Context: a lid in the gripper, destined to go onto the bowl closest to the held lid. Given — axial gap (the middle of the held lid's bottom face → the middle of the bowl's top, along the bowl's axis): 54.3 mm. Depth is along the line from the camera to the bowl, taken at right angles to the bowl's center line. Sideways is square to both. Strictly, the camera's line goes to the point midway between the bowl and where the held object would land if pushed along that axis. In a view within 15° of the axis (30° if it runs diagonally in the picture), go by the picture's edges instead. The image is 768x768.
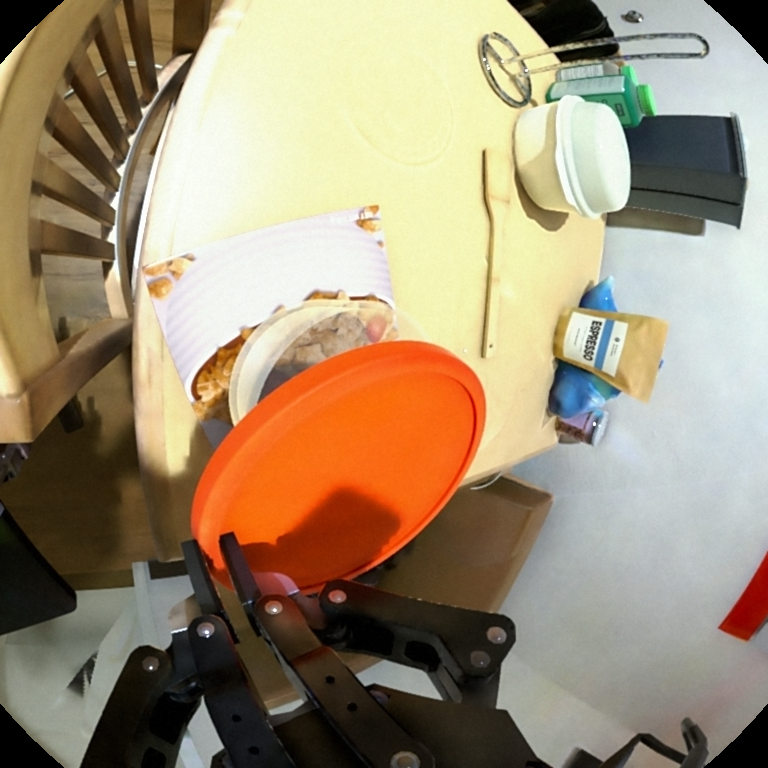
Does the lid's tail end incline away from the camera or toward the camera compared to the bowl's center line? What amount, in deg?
9 degrees away

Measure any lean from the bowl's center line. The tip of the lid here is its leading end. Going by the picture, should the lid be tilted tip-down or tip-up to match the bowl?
tip-down

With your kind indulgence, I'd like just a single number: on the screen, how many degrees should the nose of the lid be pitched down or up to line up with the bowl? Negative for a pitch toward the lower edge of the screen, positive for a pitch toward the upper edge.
-9°

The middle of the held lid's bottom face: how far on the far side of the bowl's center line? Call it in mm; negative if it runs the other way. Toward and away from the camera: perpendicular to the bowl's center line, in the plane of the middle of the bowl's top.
-20

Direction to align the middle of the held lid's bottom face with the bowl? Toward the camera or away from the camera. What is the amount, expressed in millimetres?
20 mm away

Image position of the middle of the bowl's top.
[359, 419]

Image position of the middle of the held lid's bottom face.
[357, 492]

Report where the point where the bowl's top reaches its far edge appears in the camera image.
[412, 466]

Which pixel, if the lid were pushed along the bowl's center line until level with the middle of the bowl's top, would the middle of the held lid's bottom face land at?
[307, 444]

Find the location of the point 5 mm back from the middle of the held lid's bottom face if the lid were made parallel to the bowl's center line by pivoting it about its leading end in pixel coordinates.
[363, 497]

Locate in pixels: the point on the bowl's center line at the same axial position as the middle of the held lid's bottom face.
[416, 456]
